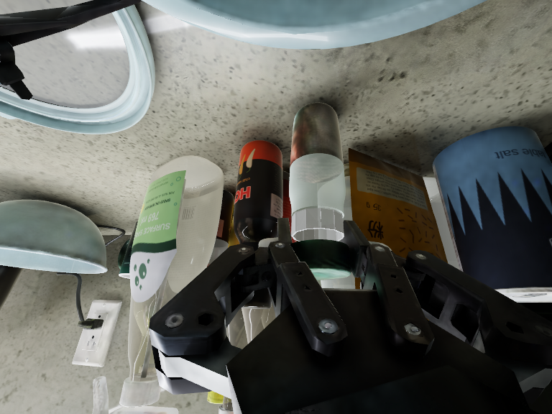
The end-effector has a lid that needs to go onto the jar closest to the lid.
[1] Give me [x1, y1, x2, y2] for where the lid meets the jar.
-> [270, 190, 380, 300]
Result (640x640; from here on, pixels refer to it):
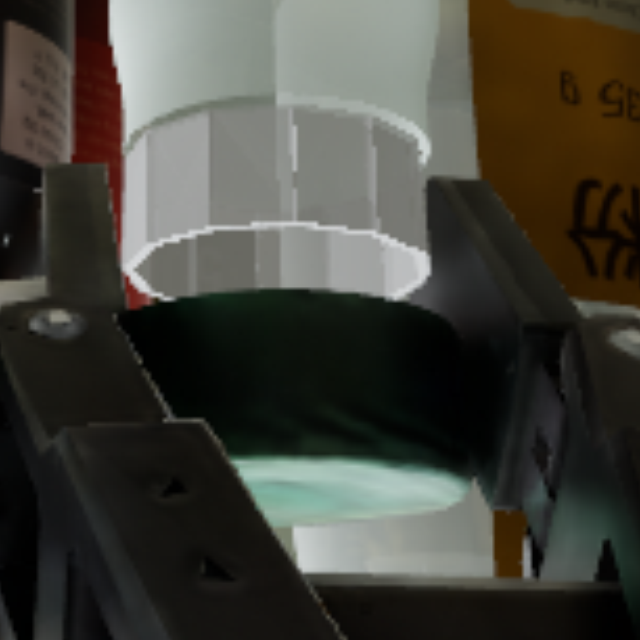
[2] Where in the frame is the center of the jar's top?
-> [276, 273]
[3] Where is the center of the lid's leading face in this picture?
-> [270, 342]
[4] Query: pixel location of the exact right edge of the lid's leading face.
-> [461, 337]
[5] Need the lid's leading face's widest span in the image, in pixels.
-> 367
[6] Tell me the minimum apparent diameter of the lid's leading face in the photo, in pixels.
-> 104
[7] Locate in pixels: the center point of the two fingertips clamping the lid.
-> [254, 235]
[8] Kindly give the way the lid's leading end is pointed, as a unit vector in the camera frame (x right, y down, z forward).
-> [0.02, -0.90, 0.43]
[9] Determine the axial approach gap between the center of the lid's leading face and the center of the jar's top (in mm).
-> 9
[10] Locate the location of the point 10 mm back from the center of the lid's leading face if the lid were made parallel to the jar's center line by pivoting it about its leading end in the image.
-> [273, 430]
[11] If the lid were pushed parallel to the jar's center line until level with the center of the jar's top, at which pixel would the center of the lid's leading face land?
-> [269, 264]
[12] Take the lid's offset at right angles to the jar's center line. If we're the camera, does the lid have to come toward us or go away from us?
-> away from us
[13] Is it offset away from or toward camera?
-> Toward
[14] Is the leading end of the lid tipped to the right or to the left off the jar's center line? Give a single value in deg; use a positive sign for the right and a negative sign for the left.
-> -1.7
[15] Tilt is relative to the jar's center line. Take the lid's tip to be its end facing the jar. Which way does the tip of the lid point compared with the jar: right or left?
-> Left
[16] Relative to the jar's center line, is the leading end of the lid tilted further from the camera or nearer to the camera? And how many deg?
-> 0.9 degrees further
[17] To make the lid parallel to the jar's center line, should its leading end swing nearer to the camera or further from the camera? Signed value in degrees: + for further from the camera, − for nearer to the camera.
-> -0.9
